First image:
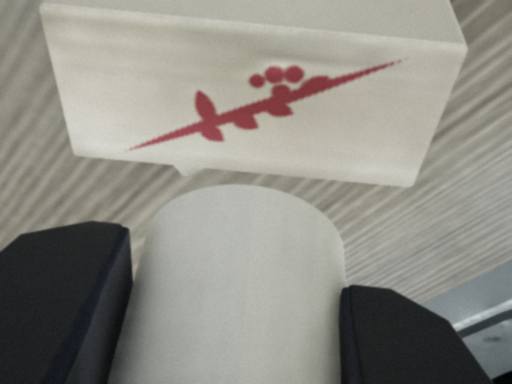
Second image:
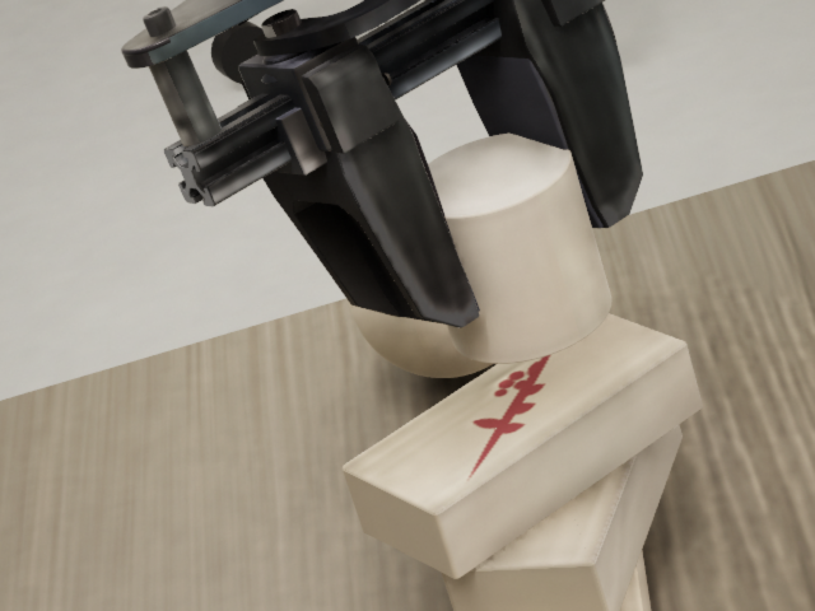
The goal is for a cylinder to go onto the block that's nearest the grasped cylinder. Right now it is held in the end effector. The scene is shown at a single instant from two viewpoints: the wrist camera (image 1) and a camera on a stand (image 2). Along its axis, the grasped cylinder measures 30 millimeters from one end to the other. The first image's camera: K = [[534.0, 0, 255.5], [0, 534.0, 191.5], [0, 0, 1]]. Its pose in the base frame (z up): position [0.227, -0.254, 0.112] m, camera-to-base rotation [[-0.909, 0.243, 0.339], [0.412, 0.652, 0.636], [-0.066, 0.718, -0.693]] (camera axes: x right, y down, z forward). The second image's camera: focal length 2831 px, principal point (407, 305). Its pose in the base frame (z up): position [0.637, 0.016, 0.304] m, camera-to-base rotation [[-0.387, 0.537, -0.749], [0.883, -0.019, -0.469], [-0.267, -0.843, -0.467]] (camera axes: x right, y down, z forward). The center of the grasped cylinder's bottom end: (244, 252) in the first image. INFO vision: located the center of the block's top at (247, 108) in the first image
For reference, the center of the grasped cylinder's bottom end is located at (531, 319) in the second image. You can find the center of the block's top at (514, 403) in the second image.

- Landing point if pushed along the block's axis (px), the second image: (559, 414)
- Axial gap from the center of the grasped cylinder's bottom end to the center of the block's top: 20 mm

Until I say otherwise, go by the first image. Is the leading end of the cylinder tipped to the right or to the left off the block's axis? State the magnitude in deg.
0°

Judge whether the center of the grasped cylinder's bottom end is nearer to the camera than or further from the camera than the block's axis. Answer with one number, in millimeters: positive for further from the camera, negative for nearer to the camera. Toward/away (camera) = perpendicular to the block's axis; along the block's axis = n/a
11

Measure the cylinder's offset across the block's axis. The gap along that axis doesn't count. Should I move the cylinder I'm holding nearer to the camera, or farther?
I should move it nearer.
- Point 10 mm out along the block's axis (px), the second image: (500, 357)
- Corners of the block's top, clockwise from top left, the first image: (34, 4), (472, 46), (413, 190), (72, 157)
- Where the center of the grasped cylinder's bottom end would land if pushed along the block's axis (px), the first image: (253, 159)
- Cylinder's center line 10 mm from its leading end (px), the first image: (238, 311)
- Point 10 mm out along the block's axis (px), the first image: (242, 150)
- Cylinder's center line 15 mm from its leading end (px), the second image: (510, 246)

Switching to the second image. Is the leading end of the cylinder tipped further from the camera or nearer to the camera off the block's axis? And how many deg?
0°

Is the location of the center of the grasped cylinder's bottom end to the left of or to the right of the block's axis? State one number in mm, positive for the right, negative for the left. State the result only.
7

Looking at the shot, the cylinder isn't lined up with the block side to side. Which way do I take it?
Left
